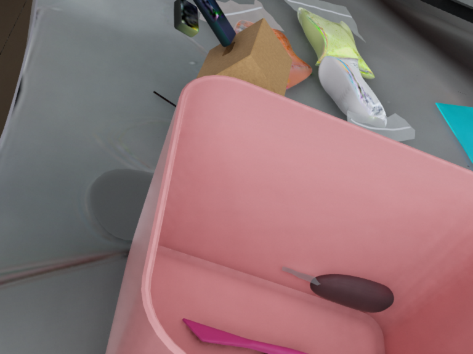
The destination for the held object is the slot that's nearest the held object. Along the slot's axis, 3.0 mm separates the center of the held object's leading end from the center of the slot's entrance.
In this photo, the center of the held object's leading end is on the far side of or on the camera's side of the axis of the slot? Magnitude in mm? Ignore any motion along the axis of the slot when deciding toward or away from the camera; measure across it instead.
Hard to tell from this view: probably between 6.0 mm to the camera's side and 4.0 mm to the far side. A closer look or another angle would help.

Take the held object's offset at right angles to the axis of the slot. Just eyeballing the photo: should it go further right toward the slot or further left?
It should go further left.

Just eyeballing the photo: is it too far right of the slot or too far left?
It's too far right.

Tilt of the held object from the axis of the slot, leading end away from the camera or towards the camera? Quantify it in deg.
1 degree away

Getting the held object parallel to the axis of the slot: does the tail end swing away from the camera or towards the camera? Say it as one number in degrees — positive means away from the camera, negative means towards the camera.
1

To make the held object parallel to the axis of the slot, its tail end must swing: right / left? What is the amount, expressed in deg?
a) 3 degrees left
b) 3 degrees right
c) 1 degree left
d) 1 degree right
a

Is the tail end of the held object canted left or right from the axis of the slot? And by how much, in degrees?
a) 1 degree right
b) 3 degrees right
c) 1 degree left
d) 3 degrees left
b
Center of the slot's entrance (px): [228, 49]
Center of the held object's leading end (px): [230, 41]
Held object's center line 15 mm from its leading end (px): [216, 18]
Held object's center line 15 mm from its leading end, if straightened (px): [215, 19]
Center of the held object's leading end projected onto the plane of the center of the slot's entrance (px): [233, 46]
